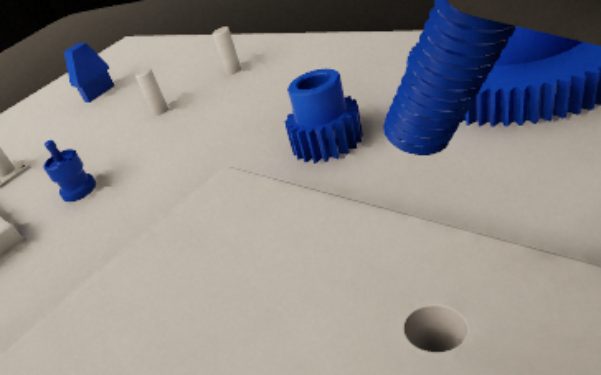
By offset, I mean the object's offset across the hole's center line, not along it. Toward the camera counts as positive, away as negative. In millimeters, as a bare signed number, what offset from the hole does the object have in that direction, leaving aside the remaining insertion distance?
-4.3

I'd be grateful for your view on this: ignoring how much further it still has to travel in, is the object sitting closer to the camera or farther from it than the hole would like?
farther

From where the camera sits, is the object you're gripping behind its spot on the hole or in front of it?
Behind

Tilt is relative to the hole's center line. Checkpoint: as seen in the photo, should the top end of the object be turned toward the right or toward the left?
left

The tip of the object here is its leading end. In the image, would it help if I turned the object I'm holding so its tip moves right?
Yes

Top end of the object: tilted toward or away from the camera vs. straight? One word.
toward

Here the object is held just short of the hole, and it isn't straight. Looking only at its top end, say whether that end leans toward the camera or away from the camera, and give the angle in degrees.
Toward the camera, 9°

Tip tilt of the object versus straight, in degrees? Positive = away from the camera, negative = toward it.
+9°
